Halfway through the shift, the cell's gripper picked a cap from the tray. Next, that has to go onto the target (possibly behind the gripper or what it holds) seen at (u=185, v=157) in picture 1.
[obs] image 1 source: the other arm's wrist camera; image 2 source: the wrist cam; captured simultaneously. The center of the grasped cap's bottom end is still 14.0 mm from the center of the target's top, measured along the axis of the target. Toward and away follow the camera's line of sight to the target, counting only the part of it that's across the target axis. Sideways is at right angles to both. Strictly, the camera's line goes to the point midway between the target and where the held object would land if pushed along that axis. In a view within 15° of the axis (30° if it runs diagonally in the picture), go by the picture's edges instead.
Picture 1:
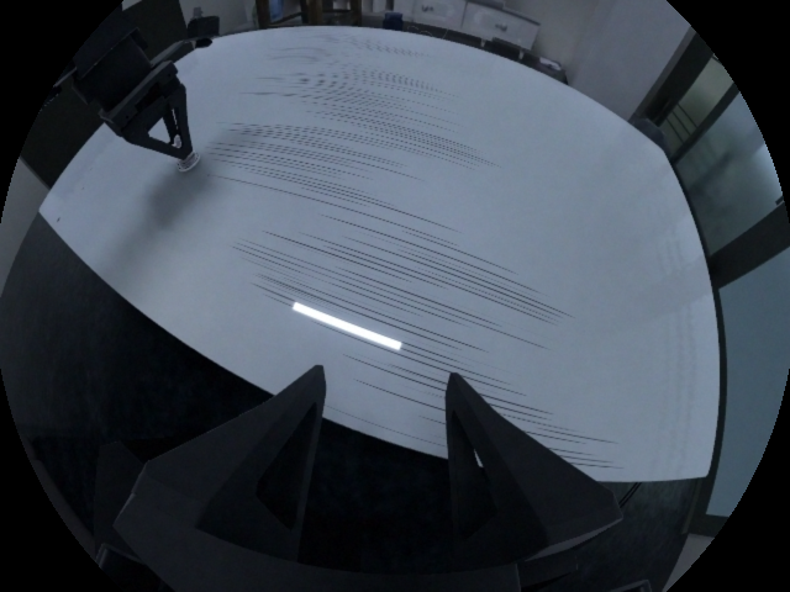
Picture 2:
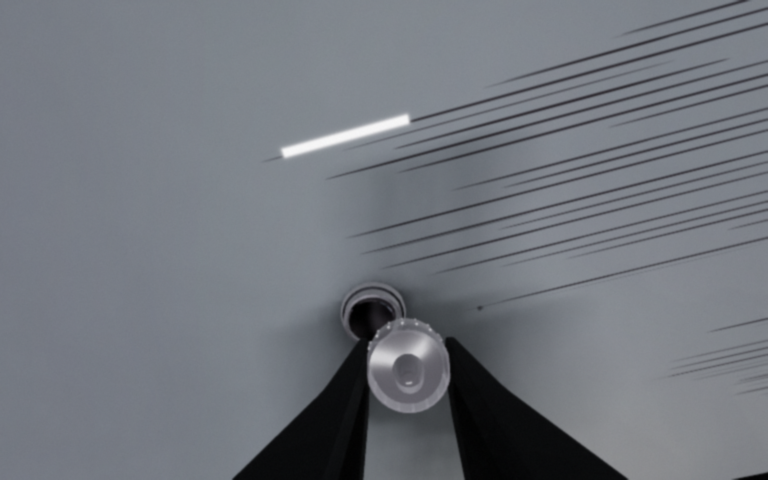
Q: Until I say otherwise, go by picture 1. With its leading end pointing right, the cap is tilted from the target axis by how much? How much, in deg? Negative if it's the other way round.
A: -19.9
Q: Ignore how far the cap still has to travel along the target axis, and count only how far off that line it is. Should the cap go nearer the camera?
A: No
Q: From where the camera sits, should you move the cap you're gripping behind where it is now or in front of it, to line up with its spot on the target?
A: Behind
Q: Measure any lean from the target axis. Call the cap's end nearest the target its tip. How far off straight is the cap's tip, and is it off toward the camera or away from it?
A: 7.6°, toward the camera
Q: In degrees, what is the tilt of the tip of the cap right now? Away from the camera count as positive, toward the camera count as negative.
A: -7.6°
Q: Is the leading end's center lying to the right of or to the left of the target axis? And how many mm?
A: 4.4 mm left
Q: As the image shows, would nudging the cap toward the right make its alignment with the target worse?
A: No
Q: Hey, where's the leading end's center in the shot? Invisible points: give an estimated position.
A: [180, 156]
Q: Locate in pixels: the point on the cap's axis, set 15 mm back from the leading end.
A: [178, 143]
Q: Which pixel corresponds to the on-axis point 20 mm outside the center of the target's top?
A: [178, 145]
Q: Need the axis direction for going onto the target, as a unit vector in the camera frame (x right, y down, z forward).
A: [-0.07, 0.35, 0.93]
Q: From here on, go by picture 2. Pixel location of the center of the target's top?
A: [371, 322]
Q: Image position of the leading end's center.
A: [406, 357]
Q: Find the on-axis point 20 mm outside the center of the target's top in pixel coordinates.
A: [370, 352]
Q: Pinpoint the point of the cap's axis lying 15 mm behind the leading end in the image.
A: [408, 372]
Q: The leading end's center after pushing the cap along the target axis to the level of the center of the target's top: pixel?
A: [403, 336]
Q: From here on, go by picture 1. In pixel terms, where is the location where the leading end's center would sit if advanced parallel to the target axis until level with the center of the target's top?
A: [185, 164]
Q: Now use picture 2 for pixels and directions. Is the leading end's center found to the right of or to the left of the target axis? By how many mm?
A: 13.5 mm right
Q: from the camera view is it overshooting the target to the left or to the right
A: to the right
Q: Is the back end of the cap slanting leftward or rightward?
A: It slants leftward.
